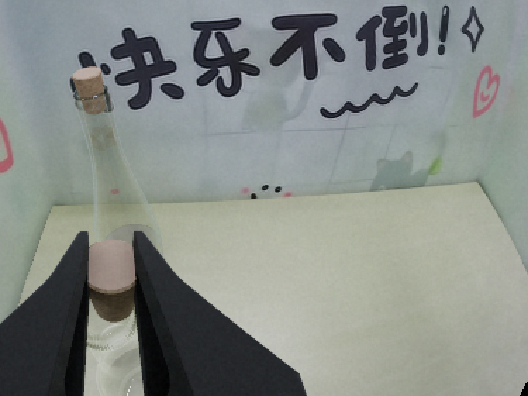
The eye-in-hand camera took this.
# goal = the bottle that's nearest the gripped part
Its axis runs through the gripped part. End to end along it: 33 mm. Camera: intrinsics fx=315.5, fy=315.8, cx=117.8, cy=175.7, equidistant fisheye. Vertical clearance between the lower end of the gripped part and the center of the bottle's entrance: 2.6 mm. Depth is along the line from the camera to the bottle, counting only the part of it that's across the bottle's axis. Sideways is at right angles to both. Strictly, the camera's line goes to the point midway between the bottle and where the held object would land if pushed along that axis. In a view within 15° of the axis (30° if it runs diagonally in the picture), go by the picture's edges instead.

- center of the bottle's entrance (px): [99, 309]
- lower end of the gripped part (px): [114, 305]
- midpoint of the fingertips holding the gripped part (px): [110, 243]
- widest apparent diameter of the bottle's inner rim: 50 px
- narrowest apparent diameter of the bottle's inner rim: 43 px
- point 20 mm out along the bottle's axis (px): [87, 289]
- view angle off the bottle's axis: 27°
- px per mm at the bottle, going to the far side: 2.0
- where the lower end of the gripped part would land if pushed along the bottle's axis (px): [115, 307]
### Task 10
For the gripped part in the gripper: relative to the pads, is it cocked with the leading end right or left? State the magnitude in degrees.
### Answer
3° right
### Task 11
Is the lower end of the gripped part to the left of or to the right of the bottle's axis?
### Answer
right
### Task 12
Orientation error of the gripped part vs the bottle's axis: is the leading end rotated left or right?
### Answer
left
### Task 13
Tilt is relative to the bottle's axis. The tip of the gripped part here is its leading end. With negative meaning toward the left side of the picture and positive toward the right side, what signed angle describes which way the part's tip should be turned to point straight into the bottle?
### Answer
+9°
